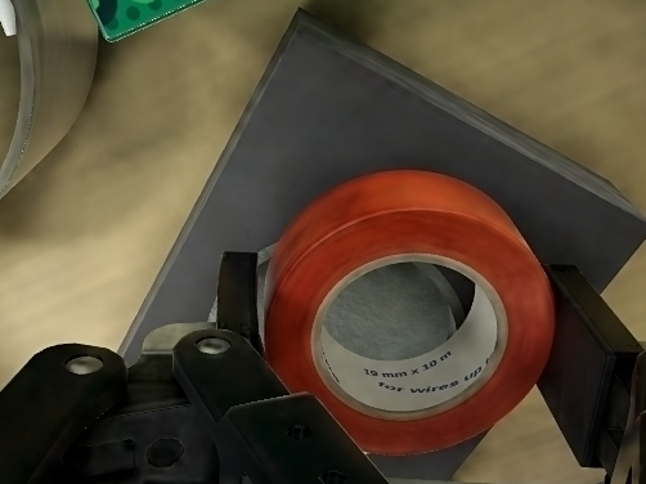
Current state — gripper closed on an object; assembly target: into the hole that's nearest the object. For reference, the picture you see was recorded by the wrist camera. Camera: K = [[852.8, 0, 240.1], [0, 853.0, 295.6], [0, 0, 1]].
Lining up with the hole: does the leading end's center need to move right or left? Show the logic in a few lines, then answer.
Leading end at [394, 293], hole at [334, 351]
Gap along the axis ≈ 10.2 mm
Pushed straight in, it lands at [390, 272]
Its miss has a component of 65.3 px right
Scale that way ≈ 4.59 px/mm
Offset = 65.3 / 4.59 = 14.2 mm
Answer: left
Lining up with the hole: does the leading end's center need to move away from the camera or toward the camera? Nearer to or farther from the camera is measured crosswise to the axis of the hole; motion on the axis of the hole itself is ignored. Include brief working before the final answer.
Leading end at [394, 293], hole at [334, 351]
Gap along the axis ≈ 10.2 mm
Pushed straight in, it lands at [390, 272]
Its miss has a component of 72.1 px toward the camera
Scale that way ≈ 4.02 px/mm
Offset = 72.1 / 4.02 = 17.9 mm
Answer: away
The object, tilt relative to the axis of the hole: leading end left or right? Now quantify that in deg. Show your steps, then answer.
Leading end at [394, 293]
10 mm back along its center line: [401, 317]
If it were straight, that would be at [399, 316]
The difference has a component of 1.7 px right
At about 5.25 px/mm, that's 1.7 / 5.25 = 0.3 mm
Its rear end leans asin(0.3 / 10) = 2° that way, so its leading end points left
Answer: left, 2 degrees
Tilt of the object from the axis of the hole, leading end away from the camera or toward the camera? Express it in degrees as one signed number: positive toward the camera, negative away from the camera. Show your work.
Leading end at [394, 293]
10 mm back along its center line: [401, 317]
If it were straight, that would be at [399, 316]
The difference has a component of 1.7 px away from the camera
At about 4.56 px/mm, that's 1.7 / 4.56 = 0.4 mm
Its rear end leans asin(0.4 / 10) = 2° that way, so its leading end points toward the camera
Answer: 2
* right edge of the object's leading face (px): [528, 274]
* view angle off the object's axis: 29 degrees
